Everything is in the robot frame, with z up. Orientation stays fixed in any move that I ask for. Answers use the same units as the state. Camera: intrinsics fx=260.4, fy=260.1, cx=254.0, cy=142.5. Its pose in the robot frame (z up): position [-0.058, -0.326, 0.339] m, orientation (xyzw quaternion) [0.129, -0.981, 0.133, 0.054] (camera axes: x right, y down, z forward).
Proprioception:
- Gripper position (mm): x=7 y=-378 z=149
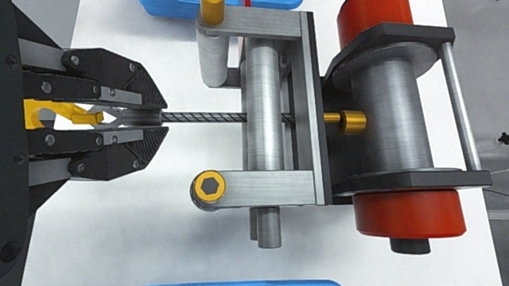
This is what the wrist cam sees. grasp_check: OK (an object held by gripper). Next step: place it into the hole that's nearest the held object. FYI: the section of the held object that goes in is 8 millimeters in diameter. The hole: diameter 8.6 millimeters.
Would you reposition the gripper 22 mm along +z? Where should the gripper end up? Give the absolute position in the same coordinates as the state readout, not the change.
x=7 y=-378 z=171
